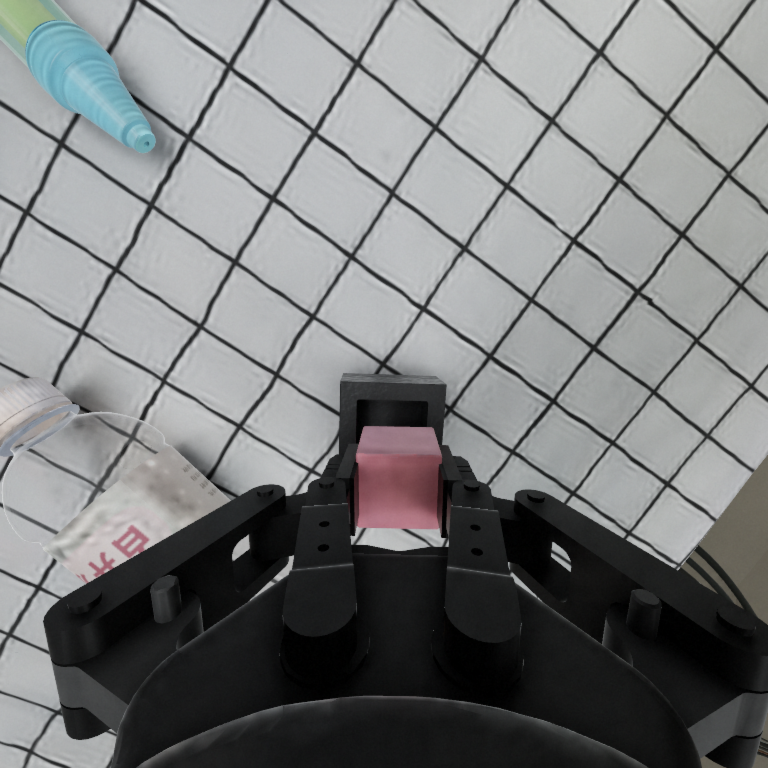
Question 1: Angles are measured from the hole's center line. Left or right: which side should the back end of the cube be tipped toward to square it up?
Right
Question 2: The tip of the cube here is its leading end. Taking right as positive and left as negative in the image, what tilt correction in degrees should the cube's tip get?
-5°
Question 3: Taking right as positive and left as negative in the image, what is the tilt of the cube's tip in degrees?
5°
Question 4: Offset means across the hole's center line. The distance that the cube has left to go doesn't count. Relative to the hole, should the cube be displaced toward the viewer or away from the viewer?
Toward the viewer
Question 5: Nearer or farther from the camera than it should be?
farther
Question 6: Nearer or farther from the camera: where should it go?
nearer
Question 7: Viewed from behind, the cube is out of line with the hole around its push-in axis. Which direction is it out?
Counterclockwise
